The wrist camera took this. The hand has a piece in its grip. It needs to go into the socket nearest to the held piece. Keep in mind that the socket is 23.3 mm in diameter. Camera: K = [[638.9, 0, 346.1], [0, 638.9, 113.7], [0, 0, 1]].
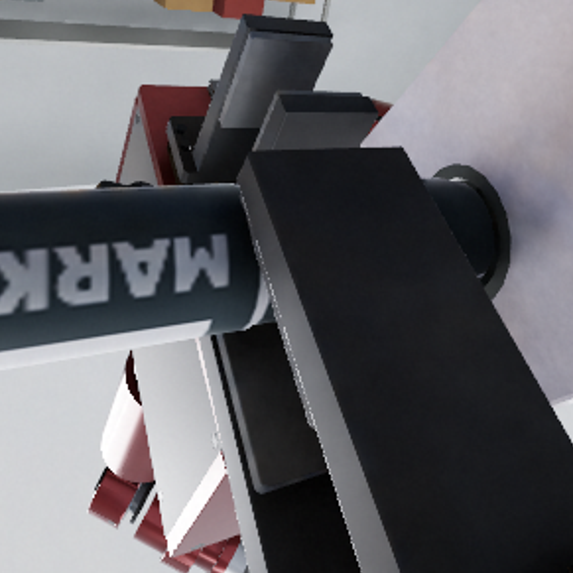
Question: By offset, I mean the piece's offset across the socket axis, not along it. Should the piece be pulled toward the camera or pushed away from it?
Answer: pushed
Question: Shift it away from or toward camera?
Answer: Away
